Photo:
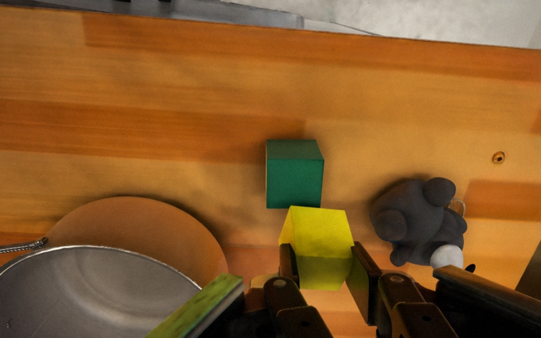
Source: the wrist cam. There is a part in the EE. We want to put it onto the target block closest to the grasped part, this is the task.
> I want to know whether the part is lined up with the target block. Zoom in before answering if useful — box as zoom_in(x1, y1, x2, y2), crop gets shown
zoom_in(220, 110, 420, 310)
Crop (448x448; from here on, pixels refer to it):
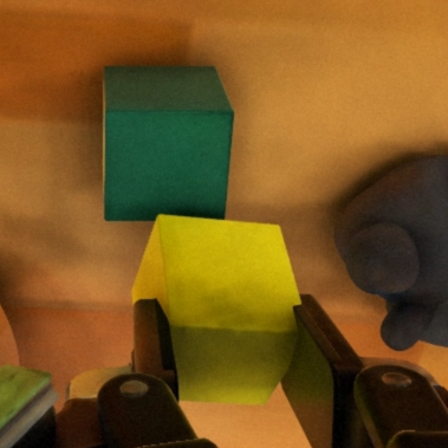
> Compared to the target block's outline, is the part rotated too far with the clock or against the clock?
with
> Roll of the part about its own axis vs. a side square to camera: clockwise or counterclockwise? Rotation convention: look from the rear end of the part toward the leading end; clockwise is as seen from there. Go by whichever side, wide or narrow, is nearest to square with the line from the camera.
Clockwise
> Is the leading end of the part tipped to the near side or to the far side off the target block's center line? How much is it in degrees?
16° to the near side
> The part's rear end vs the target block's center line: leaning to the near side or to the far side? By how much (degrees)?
16° to the far side
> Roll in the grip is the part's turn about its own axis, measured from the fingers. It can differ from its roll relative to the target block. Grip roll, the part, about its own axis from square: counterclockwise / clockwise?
Clockwise
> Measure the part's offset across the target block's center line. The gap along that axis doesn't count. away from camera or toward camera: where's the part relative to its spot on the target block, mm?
away from camera, 22.5 mm
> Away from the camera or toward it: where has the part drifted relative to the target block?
Away from it
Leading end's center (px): (202, 258)
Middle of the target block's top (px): (167, 168)
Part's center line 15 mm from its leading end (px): (212, 311)
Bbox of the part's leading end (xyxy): [131, 212, 280, 298]
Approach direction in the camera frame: [-0.03, -0.44, 0.90]
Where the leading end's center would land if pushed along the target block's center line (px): (199, 244)
